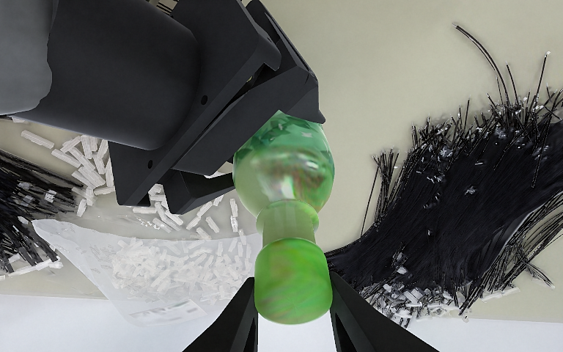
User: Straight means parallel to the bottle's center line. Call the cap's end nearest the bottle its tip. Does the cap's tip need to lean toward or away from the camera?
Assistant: It needs to lean toward the camera.
